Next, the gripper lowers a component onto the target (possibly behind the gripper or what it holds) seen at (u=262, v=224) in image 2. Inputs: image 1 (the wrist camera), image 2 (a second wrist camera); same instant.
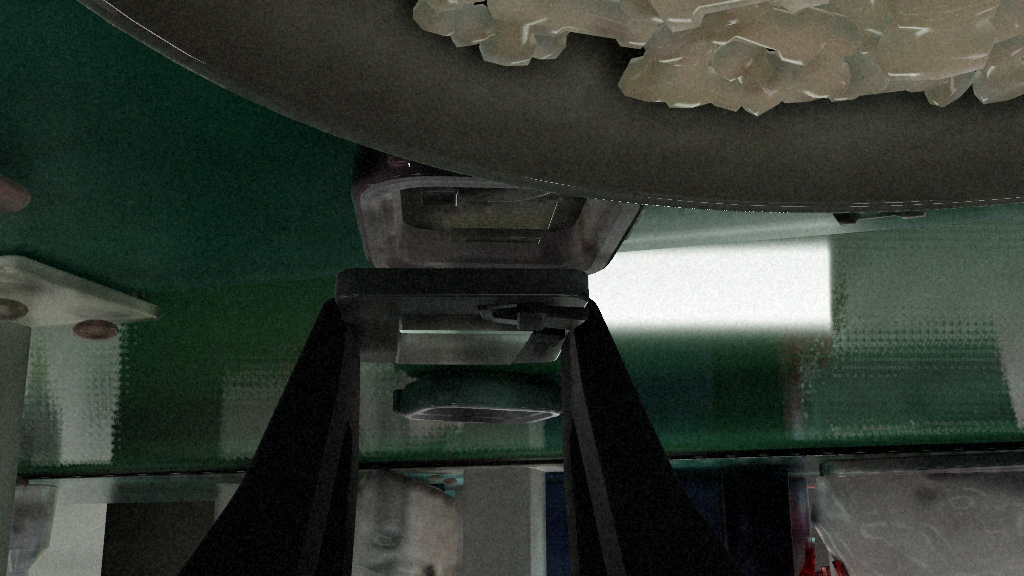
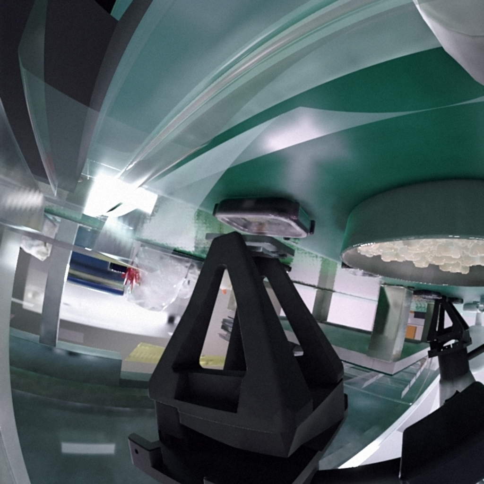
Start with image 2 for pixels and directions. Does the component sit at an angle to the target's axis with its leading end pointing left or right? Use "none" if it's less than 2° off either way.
none
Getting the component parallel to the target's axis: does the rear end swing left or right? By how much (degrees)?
Left, 1.3°
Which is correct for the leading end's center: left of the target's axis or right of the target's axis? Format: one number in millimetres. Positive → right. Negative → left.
-3.8
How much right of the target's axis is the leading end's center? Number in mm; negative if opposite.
-3.8
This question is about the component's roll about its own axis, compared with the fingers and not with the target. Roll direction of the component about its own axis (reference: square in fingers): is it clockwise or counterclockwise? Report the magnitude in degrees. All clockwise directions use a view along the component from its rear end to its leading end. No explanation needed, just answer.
Clockwise, 1.4°
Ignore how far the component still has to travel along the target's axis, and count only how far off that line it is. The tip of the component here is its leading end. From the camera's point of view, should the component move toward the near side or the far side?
Toward the far side.
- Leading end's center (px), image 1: (460, 309)
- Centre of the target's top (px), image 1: (494, 228)
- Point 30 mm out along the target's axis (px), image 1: (495, 459)
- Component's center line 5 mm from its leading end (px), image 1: (460, 347)
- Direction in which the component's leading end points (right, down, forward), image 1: [-0.02, -0.96, 0.27]
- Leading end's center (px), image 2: (250, 242)
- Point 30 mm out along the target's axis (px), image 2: (250, 282)
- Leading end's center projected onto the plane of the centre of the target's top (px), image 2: (255, 221)
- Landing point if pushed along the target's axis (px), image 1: (460, 231)
